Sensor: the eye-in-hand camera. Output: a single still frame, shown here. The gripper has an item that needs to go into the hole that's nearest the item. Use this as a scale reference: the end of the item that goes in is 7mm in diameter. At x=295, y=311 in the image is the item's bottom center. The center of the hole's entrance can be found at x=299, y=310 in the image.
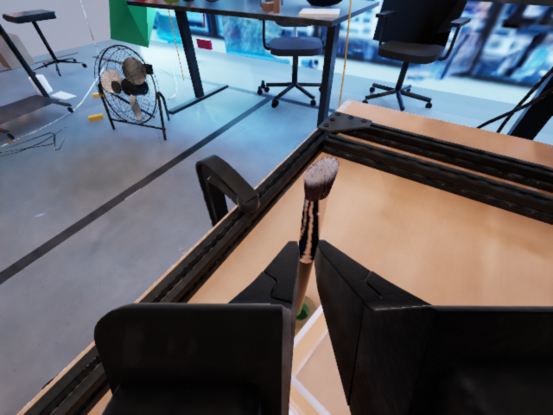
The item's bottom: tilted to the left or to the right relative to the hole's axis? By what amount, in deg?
left, 2°

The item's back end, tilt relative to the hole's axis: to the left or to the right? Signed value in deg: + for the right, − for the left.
+2

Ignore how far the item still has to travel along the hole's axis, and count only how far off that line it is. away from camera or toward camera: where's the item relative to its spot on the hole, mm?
toward camera, 2 mm

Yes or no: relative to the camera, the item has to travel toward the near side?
No

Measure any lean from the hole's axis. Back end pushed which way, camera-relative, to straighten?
Away from the camera.

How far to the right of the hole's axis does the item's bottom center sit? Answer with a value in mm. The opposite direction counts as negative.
-3

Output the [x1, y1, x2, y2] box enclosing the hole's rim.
[291, 302, 308, 319]

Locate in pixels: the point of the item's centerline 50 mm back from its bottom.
x=300, y=285

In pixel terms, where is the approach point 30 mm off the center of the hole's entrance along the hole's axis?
x=302, y=291

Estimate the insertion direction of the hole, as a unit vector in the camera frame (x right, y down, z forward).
[0.02, 0.70, 0.72]

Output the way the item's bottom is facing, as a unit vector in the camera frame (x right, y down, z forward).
[0.00, 0.62, 0.78]

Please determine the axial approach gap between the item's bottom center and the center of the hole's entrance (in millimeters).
2 mm

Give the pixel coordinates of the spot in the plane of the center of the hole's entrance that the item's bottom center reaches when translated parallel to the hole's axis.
x=295, y=312

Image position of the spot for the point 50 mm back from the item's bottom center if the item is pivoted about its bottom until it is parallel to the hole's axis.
x=299, y=276

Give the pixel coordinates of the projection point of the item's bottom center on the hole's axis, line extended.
x=299, y=309
